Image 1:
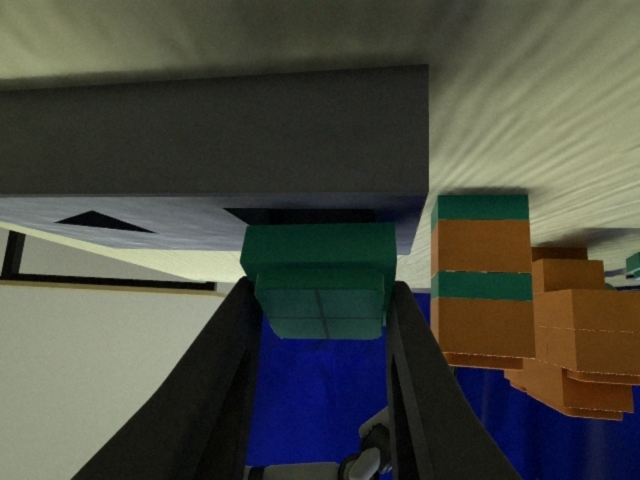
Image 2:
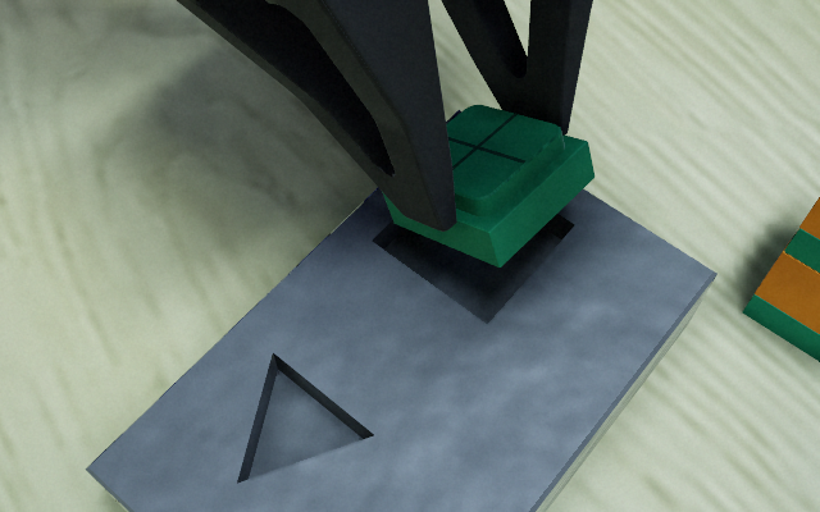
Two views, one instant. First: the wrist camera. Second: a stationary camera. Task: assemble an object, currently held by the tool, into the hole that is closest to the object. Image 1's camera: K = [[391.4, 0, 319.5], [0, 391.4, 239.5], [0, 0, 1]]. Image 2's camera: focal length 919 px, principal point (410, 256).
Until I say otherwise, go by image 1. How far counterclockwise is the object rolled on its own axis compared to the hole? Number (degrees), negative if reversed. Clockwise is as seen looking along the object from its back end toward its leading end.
-2

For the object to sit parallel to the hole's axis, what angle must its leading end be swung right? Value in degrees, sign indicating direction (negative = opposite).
-1

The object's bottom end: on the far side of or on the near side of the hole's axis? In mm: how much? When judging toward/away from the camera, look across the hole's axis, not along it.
0 mm

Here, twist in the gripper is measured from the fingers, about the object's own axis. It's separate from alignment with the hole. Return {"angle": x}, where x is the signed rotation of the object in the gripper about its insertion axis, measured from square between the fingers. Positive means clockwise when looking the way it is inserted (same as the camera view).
{"angle": -4}

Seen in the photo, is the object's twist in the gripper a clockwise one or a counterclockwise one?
It's a counterclockwise twist.

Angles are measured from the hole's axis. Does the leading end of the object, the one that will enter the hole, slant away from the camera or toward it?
away

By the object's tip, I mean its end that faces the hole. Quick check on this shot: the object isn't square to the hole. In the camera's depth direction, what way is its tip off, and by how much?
Away from the camera, 25°

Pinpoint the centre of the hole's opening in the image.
(310, 225)

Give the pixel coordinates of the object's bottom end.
(326, 263)

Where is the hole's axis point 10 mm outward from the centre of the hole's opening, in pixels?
(308, 265)

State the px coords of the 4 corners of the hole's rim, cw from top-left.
(221, 207), (373, 208), (378, 238), (267, 236)

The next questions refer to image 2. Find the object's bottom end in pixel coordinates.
(492, 200)

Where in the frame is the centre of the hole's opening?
(473, 232)

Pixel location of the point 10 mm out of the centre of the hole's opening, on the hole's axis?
(476, 207)

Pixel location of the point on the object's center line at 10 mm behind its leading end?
(482, 164)

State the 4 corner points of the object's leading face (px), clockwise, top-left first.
(393, 223), (486, 144), (595, 177), (500, 268)

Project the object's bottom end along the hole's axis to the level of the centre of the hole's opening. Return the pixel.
(489, 223)

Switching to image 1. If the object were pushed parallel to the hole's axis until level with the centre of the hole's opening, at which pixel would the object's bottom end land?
(327, 226)
